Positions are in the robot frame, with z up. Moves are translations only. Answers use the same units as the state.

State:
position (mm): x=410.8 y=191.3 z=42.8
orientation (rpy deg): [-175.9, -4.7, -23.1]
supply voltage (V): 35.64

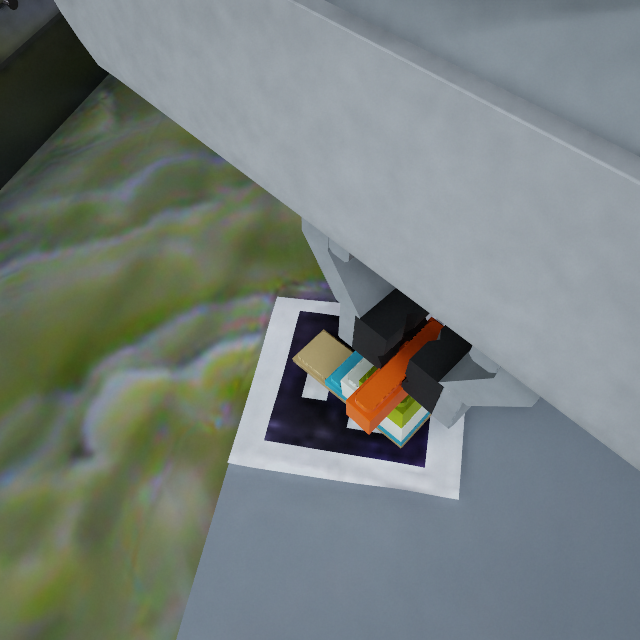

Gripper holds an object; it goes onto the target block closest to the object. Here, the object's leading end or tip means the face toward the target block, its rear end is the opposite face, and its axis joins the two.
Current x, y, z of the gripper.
x=410.8 y=191.3 z=42.8
